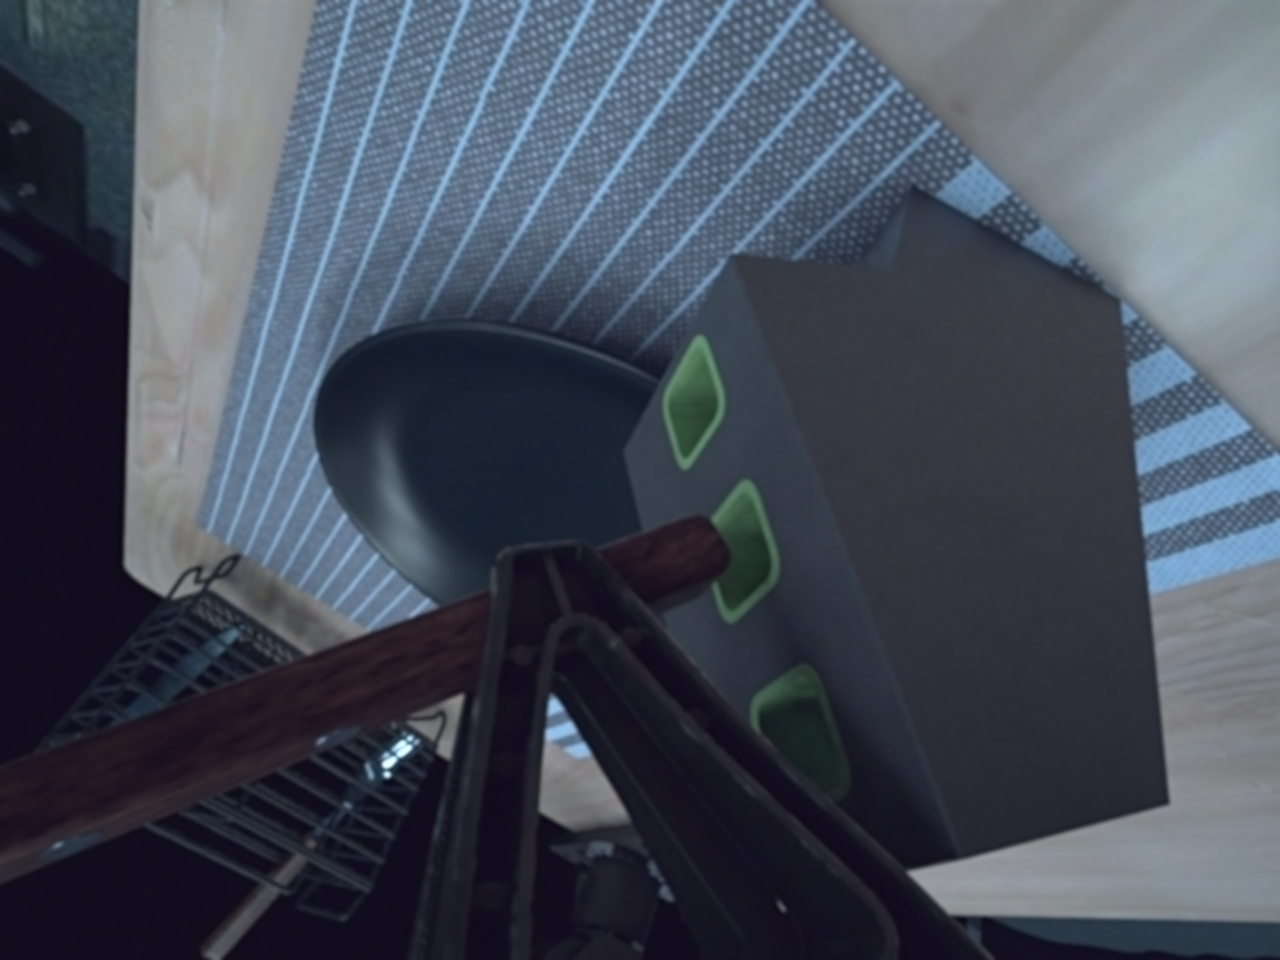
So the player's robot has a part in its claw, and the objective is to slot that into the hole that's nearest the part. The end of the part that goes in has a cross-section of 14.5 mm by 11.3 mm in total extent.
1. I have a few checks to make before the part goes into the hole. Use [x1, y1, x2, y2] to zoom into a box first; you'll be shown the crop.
[590, 410, 890, 710]
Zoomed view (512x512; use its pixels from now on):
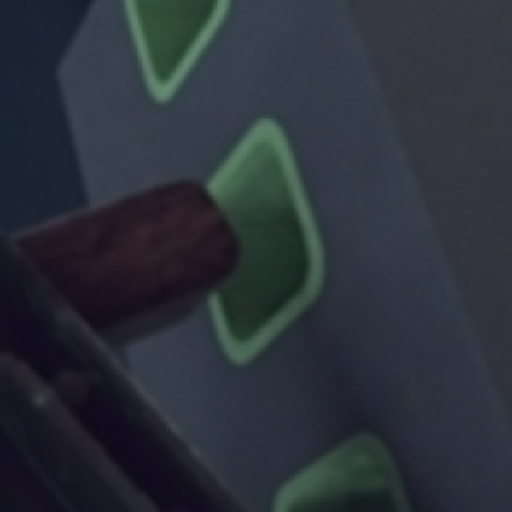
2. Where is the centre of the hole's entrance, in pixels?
(251, 244)
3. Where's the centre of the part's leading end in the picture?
(200, 242)
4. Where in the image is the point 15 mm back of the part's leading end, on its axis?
(76, 291)
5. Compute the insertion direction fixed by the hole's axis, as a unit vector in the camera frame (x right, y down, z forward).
[0.92, -0.01, 0.38]
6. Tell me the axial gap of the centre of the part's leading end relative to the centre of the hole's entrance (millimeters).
9.6 mm
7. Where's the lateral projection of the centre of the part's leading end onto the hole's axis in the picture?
(170, 248)
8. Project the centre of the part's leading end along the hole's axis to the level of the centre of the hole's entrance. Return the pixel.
(284, 238)
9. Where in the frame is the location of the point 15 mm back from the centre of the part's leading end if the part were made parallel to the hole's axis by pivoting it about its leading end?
(59, 250)
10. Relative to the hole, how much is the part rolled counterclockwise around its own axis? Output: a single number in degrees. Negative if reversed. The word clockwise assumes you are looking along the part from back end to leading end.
0
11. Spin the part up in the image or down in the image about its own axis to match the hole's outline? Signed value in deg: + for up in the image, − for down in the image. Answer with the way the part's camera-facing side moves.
0
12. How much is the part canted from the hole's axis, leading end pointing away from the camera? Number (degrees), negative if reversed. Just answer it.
8
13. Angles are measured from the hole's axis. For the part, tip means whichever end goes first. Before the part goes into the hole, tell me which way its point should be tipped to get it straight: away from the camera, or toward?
Toward
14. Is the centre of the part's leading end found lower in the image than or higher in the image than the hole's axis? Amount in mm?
Higher, 0.4 mm
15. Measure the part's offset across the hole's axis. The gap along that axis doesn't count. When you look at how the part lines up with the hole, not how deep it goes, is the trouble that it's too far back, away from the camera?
No
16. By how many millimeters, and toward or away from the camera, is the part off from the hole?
6.8 mm toward the camera.
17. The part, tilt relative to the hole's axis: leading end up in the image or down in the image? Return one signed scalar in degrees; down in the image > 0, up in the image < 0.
-15
